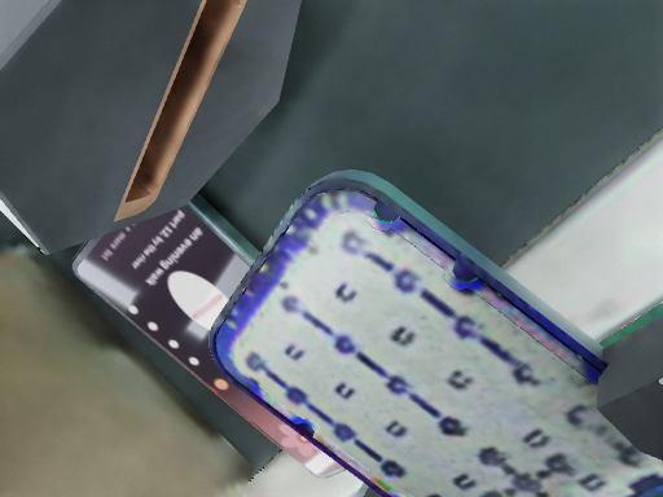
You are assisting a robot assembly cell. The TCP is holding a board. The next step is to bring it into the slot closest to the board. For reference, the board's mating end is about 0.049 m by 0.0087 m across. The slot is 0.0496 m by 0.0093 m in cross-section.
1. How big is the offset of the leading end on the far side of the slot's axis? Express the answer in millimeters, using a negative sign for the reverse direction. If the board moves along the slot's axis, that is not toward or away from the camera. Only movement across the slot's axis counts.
-8.9

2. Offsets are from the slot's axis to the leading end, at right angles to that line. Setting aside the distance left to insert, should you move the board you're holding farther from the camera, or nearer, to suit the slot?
Farther

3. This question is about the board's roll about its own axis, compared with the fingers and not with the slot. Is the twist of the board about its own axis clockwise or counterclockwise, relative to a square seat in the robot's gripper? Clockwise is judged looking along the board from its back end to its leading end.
Clockwise

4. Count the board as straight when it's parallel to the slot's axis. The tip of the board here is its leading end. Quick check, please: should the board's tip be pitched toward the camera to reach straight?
No

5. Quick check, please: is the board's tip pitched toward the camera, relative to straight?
Yes

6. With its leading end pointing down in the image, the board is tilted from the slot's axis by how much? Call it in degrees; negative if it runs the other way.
6

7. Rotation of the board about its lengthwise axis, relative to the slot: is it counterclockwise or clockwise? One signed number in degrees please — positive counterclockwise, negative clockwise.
-2

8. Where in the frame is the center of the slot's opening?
(179, 109)

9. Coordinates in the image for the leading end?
(257, 260)

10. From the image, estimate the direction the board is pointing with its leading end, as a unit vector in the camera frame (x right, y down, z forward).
[-0.80, -0.60, -0.02]

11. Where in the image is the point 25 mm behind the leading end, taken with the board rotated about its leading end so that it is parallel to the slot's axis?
(365, 361)

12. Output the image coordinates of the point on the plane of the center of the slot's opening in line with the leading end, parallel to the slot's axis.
(118, 130)

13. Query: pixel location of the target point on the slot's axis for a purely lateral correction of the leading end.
(304, 223)
